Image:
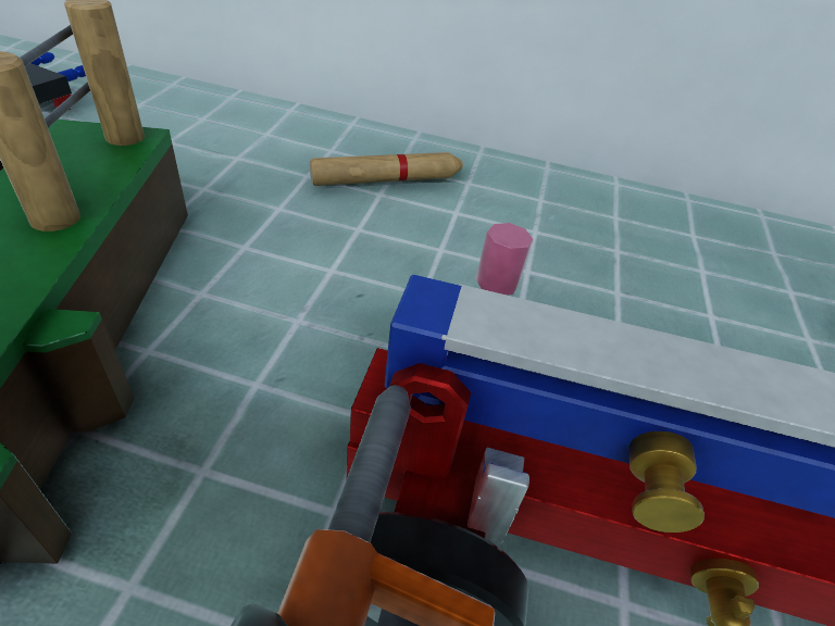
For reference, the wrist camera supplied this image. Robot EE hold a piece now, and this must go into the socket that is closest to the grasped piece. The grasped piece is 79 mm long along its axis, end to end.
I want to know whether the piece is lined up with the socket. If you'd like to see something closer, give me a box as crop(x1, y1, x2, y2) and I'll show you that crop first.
crop(300, 300, 500, 500)
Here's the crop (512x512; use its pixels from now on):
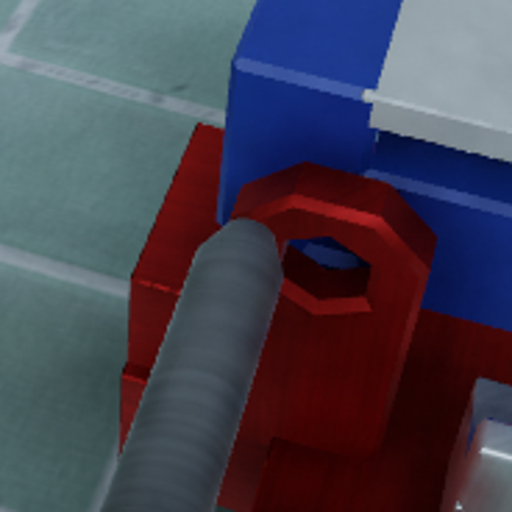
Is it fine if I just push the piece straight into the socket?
No. Shift the piece 0.74 cm right and 0.60 cm farther from the camera. Then push it straight in.
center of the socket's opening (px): (322, 276)
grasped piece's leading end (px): (250, 234)
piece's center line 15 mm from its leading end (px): (203, 372)
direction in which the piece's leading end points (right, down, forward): [0.23, -0.64, 0.74]
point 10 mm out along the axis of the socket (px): (296, 364)
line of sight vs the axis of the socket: 53 deg
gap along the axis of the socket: 0.26 cm
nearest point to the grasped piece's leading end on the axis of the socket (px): (315, 298)
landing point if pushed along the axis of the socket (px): (258, 212)
